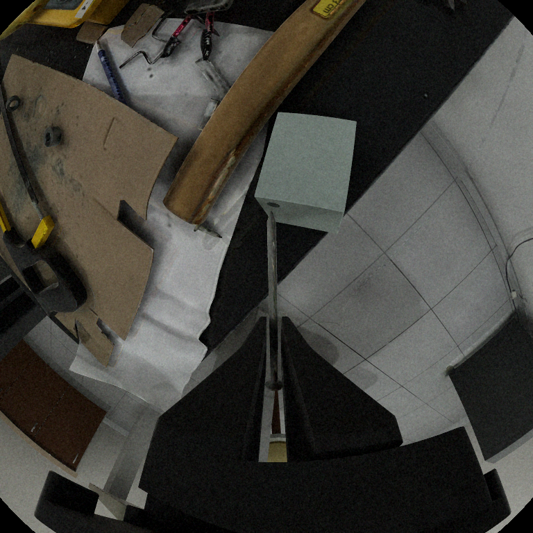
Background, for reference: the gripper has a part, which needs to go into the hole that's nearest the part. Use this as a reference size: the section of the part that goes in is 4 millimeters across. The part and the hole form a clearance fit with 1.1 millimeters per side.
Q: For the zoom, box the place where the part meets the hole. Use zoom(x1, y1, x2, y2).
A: zoom(200, 170, 300, 270)
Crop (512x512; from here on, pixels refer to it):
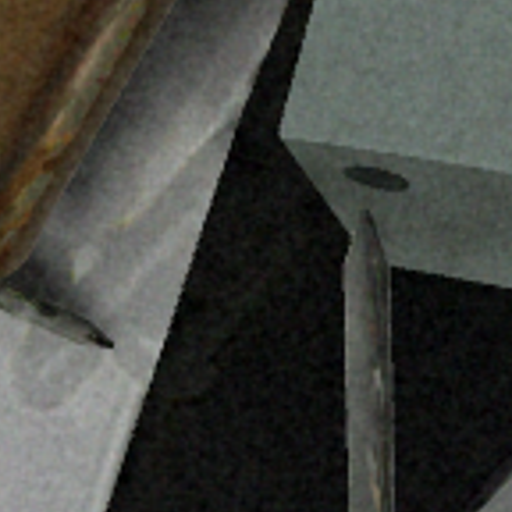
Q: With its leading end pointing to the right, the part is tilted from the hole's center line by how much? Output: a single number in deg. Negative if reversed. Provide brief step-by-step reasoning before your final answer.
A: Leading end at [365, 209]
20 mm back along its center line: [370, 434]
If it were straight, that would be at [312, 427]
The difference has a component of 59.0 px to the right
At about 11.45 px/mm, that's 59.0 / 11.45 = 5.2 mm
Its tail end leans asin(5.2 / 20) = 15° that way, so its leading end points to the left
=> -15
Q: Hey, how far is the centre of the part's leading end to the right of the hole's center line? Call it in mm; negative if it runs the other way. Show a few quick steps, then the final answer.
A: Leading end at [365, 209], hole at [376, 178]
Gap along the axis ≈ 2.4 mm
Pushed straight in, it lands at [371, 184]
Its miss has a component of 3.7 px to the left
Scale that way ≈ 11.36 px/mm
Offset = 3.7 / 11.36 = 0.3 mm
=> -0.3
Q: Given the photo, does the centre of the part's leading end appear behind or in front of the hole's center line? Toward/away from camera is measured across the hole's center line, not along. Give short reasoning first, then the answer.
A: Leading end at [365, 209], hole at [376, 178]
Gap along the axis ≈ 2.4 mm
Pushed straight in, it lands at [371, 184]
Its miss has a component of 6.8 px away from the viewer
Scale that way ≈ 3.27 px/mm
Offset = 6.8 / 3.27 = 2.1 mm
=> behind
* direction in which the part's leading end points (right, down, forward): [-0.02, -1.00, -0.08]
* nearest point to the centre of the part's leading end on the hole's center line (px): [370, 204]
